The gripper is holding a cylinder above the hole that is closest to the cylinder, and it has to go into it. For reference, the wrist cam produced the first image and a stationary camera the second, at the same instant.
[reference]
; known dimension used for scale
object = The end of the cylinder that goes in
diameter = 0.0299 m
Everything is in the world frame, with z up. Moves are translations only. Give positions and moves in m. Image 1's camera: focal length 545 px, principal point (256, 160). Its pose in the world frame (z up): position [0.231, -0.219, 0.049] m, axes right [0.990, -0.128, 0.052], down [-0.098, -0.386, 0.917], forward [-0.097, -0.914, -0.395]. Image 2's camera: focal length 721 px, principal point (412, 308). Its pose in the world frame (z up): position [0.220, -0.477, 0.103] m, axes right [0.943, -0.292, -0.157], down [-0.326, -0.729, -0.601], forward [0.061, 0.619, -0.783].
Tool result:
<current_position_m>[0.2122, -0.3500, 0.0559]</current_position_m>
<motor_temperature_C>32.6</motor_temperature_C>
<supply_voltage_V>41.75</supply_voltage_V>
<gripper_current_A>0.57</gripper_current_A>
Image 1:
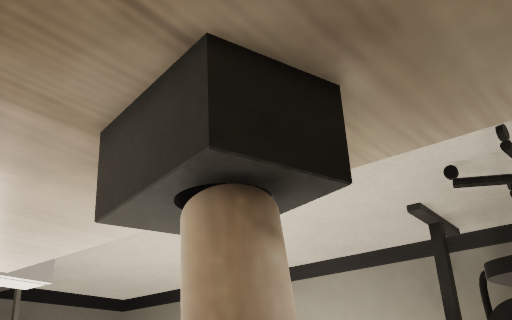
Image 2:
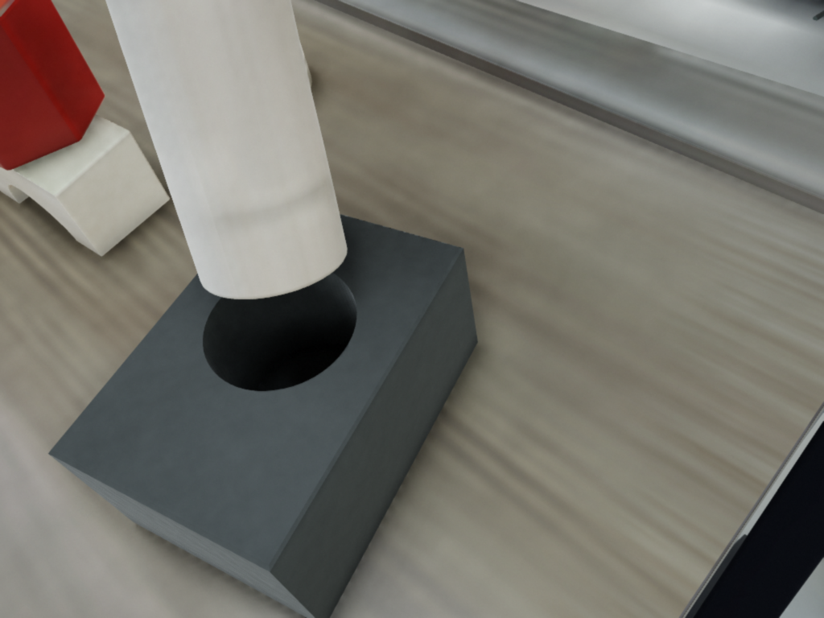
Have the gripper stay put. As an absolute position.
[0.2122, -0.3500, 0.0559]
